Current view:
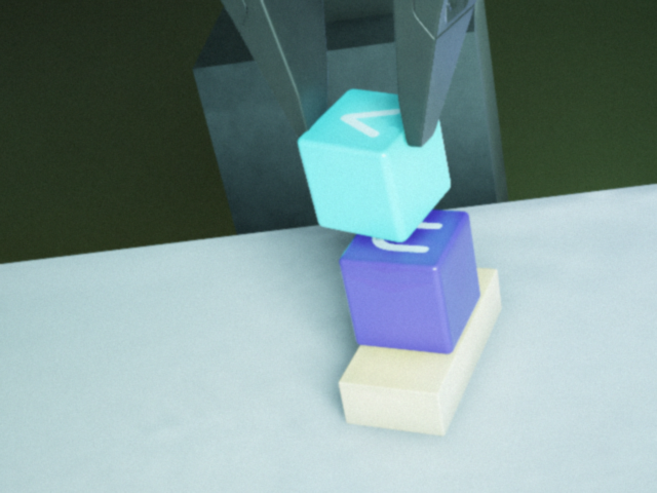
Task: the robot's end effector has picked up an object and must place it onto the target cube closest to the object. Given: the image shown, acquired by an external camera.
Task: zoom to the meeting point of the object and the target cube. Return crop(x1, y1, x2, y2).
crop(260, 60, 520, 320)
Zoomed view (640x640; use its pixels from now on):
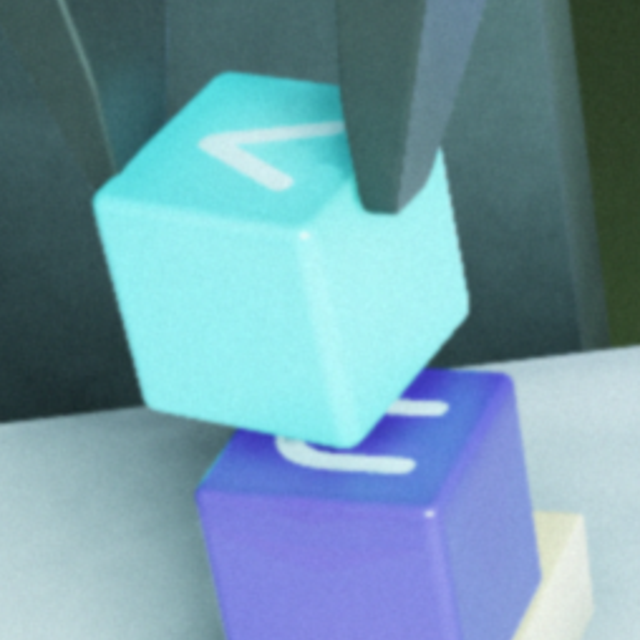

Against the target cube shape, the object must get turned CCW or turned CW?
CCW

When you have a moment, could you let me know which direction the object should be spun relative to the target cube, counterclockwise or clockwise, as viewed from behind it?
Counterclockwise

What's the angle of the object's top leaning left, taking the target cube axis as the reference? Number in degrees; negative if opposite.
2

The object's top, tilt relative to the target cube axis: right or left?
Left

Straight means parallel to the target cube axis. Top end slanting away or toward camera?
toward

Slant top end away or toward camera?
away

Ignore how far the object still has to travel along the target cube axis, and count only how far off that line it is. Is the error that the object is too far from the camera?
Yes

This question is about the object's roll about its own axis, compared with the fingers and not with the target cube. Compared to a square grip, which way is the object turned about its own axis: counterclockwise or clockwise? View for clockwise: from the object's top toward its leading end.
Clockwise
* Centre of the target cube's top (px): x=354, y=429
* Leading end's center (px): x=308, y=361
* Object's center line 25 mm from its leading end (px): x=268, y=179
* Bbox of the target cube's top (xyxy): [186, 356, 517, 511]
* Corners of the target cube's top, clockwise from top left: x=280, y=356, x=517, y=367, x=437, y=511, x=186, y=493
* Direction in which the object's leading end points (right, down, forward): [0.21, 0.79, 0.58]
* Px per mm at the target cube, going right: 8.9
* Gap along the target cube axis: 1.9 mm
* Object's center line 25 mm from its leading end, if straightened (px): x=273, y=170
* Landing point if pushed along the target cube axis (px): x=311, y=375
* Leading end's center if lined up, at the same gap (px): x=351, y=415
